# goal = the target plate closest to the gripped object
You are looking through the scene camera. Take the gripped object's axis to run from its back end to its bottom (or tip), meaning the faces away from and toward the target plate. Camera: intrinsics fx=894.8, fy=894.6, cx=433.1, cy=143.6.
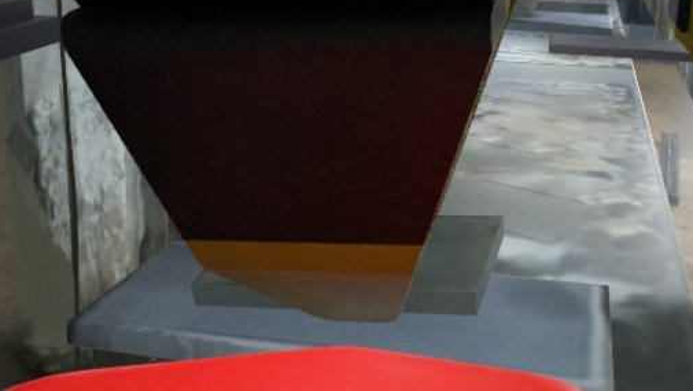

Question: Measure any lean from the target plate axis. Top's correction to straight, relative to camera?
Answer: 3.8° away from the camera.
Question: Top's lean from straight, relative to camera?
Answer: 3.8° toward the camera.
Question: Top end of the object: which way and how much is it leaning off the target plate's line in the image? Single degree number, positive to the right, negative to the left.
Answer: -7.2°
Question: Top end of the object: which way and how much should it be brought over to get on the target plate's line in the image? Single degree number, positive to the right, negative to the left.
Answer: 7.2°
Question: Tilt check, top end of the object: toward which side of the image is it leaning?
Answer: Left
